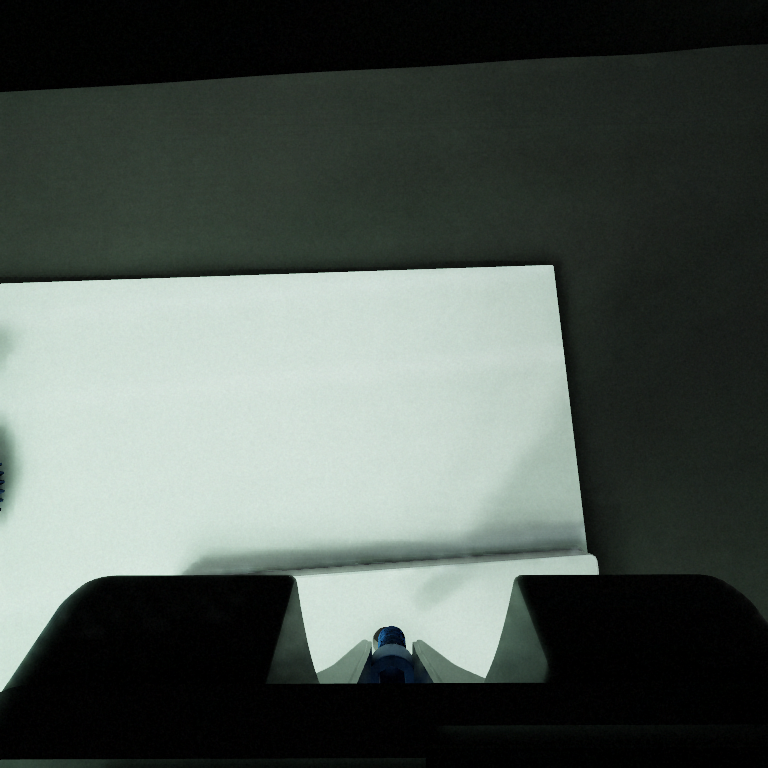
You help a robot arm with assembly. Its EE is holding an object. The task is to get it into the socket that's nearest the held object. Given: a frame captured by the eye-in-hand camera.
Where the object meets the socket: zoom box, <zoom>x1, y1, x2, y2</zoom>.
<zoom>330, 550, 450, 670</zoom>
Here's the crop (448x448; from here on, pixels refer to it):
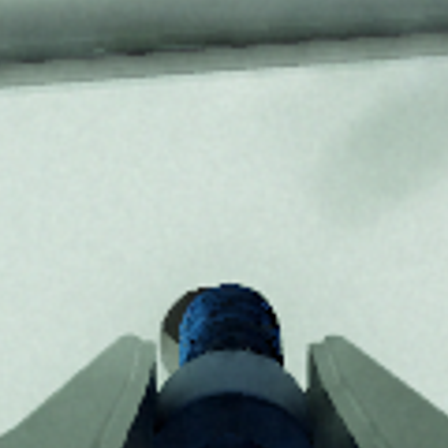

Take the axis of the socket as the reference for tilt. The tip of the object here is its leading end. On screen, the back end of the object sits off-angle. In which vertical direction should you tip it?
Up

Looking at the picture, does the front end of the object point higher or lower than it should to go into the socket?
higher

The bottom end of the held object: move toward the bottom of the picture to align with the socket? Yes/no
Yes

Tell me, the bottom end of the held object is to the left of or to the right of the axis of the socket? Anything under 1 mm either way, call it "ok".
ok

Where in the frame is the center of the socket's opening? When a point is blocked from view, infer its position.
(211, 340)

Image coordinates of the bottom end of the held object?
(230, 332)

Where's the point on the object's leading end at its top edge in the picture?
(230, 279)

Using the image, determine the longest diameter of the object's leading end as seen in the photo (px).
106

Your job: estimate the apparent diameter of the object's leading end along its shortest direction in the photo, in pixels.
100

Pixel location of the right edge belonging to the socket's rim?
(262, 339)

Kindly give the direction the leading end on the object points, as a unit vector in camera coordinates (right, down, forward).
[0.02, 0.09, 1.00]

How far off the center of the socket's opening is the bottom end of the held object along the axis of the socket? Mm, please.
15.6 mm

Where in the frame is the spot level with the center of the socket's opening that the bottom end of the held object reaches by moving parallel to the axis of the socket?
(216, 284)

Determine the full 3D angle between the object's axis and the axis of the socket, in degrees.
7
